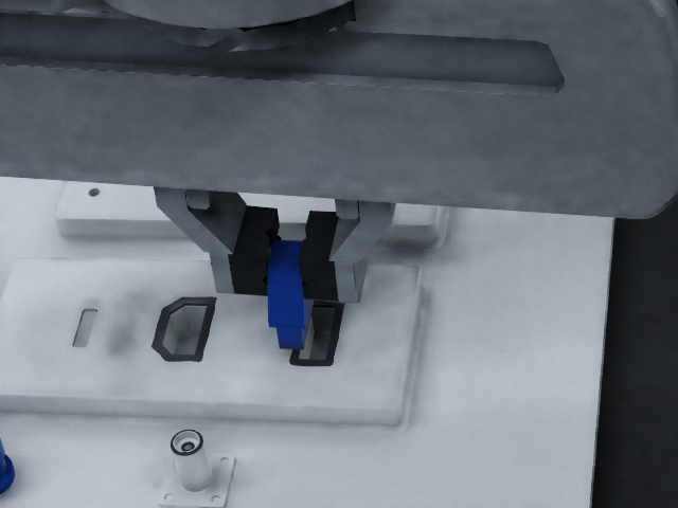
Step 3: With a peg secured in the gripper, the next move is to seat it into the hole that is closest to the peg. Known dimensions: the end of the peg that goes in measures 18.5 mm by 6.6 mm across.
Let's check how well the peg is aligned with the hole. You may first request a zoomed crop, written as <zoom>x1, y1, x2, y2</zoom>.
<zoom>190, 220, 360, 390</zoom>
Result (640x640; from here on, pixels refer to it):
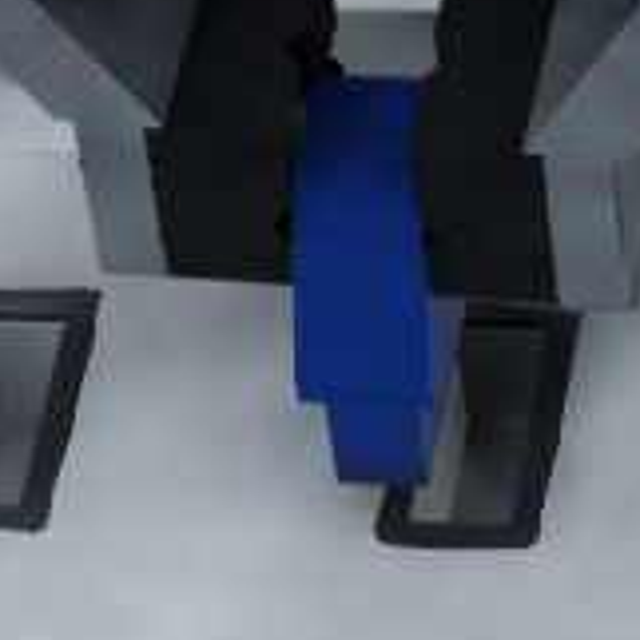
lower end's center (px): (403, 387)
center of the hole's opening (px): (479, 420)
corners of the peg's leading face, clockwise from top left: (377, 290), (468, 294), (429, 487), (336, 483)
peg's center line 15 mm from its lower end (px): (381, 241)
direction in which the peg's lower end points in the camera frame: [0.08, 0.70, 0.71]
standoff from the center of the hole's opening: 5.7 mm
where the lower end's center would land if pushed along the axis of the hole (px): (414, 441)
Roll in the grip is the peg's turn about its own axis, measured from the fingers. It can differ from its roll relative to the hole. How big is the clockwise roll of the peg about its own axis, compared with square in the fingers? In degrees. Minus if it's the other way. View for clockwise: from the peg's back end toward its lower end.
-2
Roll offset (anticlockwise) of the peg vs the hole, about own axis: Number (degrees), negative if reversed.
0
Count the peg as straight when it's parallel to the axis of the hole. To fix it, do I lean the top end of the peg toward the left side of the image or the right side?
Left side
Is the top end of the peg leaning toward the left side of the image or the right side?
Right side
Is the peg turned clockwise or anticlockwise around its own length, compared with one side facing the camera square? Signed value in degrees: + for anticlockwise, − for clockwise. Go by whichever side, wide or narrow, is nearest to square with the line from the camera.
-15
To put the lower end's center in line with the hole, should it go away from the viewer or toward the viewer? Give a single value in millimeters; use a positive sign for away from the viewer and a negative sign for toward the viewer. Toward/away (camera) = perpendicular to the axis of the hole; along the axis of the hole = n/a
0.7
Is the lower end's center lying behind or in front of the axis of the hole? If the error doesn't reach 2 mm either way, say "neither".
neither
